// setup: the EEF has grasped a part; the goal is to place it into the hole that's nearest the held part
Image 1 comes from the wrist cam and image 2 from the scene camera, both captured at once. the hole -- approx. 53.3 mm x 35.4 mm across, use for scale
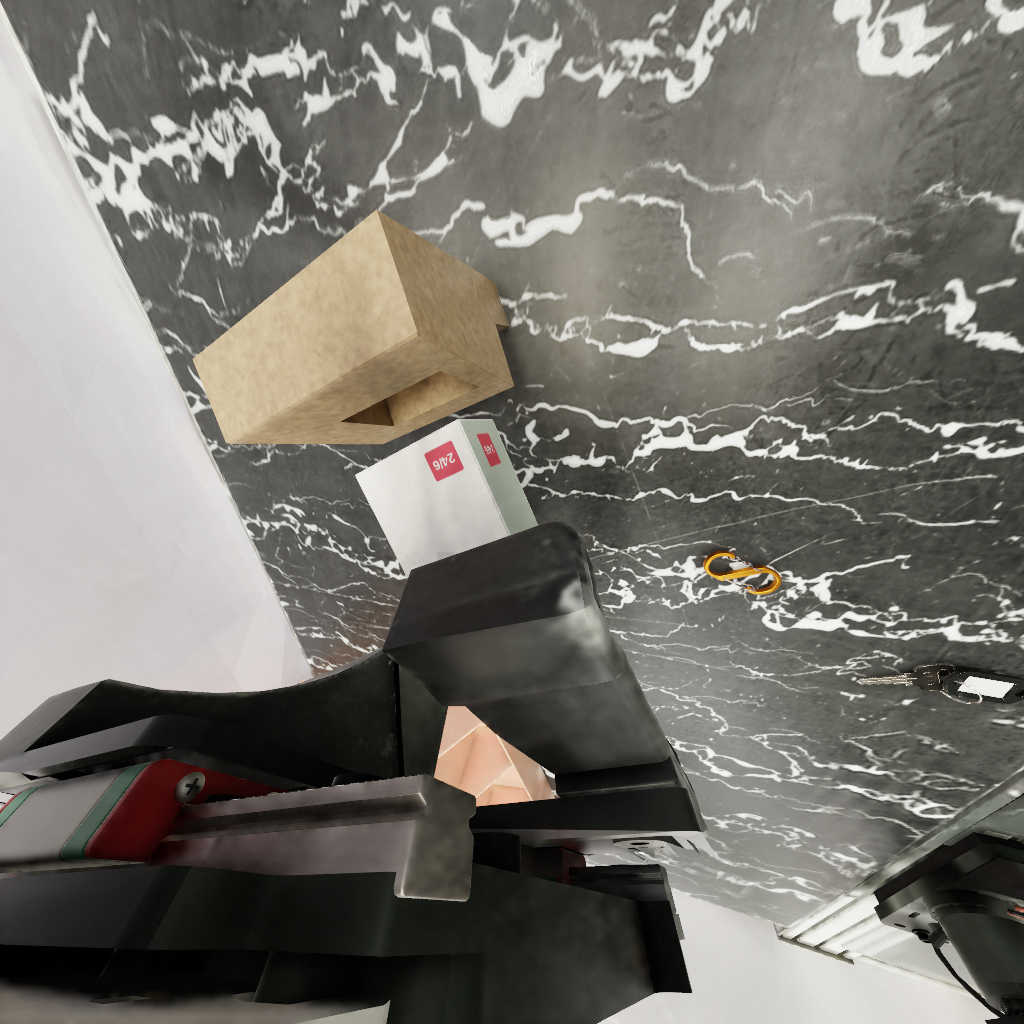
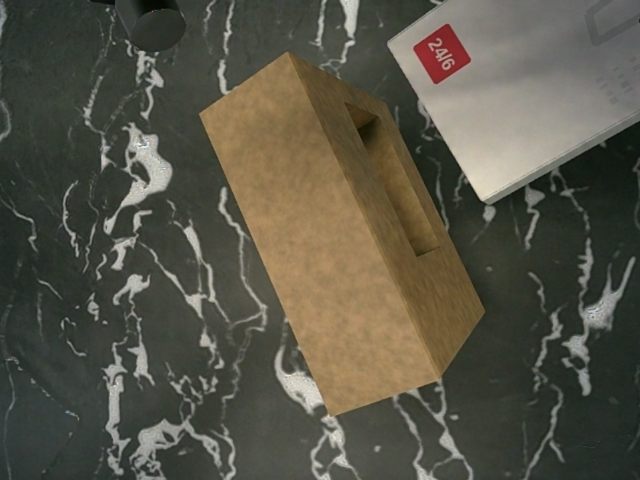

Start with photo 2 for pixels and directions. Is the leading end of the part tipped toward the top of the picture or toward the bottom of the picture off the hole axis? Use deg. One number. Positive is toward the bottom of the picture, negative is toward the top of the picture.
4

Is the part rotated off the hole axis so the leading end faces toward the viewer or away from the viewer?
toward

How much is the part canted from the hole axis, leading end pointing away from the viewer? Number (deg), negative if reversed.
-5

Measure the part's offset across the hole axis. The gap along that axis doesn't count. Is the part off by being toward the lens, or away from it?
Toward the lens, 8 mm.
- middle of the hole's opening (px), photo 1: [413, 403]
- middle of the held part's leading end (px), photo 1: [426, 445]
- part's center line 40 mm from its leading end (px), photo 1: [466, 529]
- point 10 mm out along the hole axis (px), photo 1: [420, 425]
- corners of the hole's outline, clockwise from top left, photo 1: [339, 421], [440, 370], [480, 387], [394, 426]
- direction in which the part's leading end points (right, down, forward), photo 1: [-0.40, -0.90, -0.14]
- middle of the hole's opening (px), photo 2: [395, 179]
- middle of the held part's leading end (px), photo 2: [440, 130]
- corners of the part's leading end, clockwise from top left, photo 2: [385, 41], [408, 73], [488, 206], [481, 202]
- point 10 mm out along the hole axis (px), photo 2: [422, 165]
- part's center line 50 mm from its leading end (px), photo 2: [601, 28]
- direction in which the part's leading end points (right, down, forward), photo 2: [-0.81, 0.49, 0.32]
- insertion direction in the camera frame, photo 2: [-0.81, 0.42, 0.40]
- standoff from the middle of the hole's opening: 21 mm
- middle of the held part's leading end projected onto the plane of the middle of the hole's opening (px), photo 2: [380, 163]
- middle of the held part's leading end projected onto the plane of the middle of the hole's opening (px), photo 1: [409, 396]

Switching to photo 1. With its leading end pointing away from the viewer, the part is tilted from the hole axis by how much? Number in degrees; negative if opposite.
-1

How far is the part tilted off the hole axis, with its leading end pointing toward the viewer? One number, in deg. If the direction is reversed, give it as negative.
1
